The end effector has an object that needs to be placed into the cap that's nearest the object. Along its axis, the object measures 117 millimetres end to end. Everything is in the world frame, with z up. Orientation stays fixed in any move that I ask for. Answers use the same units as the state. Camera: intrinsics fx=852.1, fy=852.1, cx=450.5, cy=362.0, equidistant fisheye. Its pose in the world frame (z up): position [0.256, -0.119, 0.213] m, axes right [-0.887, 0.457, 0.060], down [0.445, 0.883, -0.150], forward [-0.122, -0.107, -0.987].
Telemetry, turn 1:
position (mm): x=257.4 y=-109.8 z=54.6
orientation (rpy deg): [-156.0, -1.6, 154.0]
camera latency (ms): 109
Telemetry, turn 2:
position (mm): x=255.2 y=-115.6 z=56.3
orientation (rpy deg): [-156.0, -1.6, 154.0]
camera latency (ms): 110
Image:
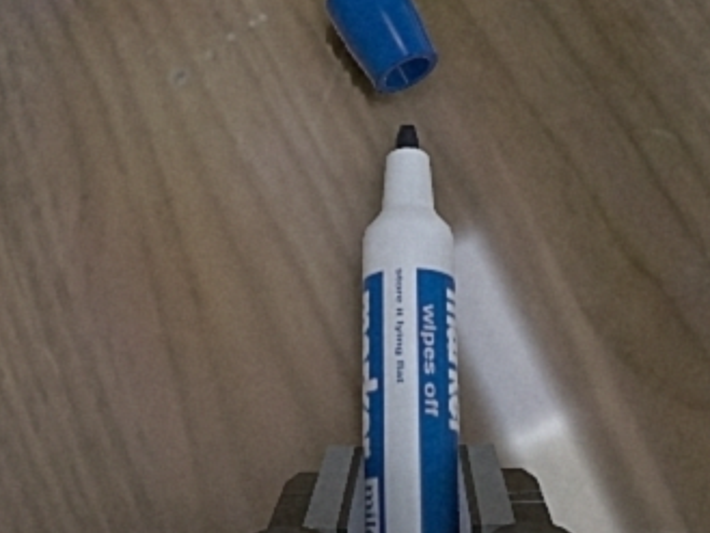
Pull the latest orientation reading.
[-156.0, -1.6, 154.0]
